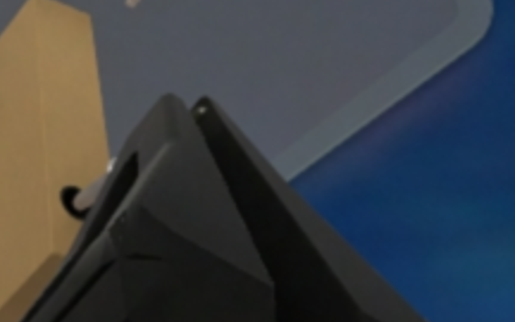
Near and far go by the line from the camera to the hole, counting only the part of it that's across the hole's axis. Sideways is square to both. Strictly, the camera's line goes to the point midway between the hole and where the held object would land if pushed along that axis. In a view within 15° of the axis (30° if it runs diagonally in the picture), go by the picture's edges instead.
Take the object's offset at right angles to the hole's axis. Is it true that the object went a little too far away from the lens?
No
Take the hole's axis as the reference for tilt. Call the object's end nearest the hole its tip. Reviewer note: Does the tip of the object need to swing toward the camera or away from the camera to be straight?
The tip needs to swing 12.2° toward the camera.
